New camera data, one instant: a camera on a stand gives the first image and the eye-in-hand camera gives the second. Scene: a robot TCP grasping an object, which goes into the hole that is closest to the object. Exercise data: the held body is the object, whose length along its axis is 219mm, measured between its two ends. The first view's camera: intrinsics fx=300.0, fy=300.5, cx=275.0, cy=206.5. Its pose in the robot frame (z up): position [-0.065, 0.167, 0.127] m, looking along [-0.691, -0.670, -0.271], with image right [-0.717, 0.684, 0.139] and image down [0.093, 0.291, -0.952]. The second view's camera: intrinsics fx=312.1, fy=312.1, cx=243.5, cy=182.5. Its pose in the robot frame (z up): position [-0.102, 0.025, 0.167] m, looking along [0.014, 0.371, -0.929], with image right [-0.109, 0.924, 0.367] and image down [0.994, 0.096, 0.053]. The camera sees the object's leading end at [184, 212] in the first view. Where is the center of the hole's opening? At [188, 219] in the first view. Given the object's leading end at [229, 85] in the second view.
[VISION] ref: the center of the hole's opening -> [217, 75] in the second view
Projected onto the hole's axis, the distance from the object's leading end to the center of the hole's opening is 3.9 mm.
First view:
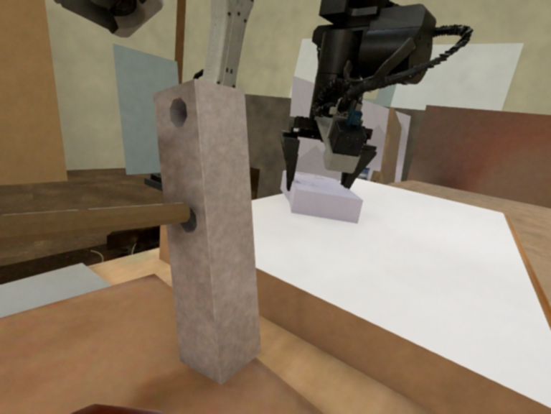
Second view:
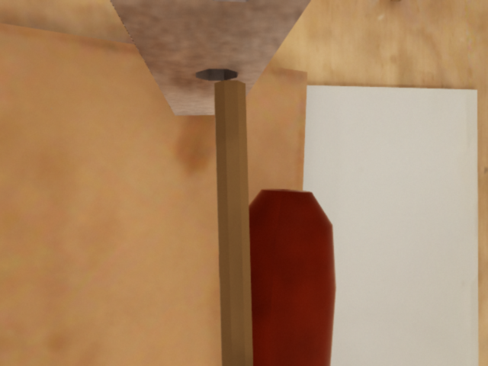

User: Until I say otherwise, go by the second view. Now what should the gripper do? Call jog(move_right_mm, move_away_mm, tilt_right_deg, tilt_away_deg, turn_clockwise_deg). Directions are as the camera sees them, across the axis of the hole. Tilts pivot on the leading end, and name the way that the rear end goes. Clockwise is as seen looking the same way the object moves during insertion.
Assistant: jog(-3.4, 4.1, 1, 4, 0)
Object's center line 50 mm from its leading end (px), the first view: [47, 225]
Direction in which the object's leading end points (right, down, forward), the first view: [0.62, -0.07, 0.78]
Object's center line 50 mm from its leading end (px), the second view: [234, 264]
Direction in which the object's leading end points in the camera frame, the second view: [-0.03, -1.00, 0.00]
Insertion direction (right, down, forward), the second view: [-0.03, -1.00, -0.07]
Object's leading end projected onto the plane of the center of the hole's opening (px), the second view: [228, 70]
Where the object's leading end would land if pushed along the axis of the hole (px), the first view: [191, 210]
